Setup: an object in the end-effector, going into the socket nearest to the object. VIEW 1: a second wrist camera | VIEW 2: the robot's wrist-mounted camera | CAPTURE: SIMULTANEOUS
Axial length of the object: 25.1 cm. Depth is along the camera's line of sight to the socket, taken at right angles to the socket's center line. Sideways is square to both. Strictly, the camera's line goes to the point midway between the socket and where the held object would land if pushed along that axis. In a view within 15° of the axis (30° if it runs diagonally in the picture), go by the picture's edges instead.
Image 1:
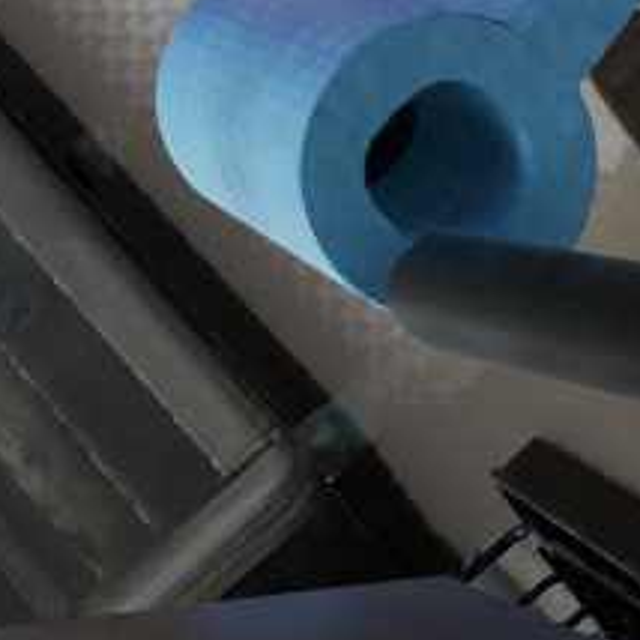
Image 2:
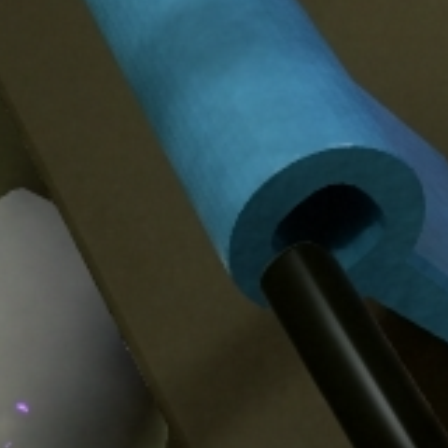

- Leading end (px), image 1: (435, 288)
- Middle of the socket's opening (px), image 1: (450, 169)
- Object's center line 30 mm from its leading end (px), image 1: (586, 319)
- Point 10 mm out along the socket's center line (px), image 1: (484, 184)
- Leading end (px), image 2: (293, 266)
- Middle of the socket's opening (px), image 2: (329, 233)
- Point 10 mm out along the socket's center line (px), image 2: (363, 289)
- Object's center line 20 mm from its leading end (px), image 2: (377, 404)
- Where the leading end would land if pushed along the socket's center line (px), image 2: (265, 217)
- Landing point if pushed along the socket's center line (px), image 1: (407, 271)

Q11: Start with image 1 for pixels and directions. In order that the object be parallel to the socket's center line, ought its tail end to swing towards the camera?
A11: Yes

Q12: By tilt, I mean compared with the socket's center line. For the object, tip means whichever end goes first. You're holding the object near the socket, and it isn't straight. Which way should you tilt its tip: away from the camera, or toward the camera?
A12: away

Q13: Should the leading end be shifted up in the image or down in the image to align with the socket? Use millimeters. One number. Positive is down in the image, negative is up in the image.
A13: -8.2

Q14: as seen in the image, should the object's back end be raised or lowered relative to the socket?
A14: it should be lowered.

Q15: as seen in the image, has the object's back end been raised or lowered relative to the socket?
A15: it's been raised.

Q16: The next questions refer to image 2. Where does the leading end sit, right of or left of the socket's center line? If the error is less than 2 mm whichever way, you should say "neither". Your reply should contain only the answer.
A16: Left

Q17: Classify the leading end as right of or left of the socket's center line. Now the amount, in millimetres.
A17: Left, 4.9 mm

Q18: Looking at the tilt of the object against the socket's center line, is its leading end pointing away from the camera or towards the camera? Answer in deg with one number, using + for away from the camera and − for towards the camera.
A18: -6

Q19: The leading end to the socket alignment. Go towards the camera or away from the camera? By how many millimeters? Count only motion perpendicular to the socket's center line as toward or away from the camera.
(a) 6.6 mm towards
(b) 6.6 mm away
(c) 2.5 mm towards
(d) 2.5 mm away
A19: b

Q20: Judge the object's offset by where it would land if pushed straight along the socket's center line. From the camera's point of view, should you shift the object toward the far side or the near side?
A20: The far side
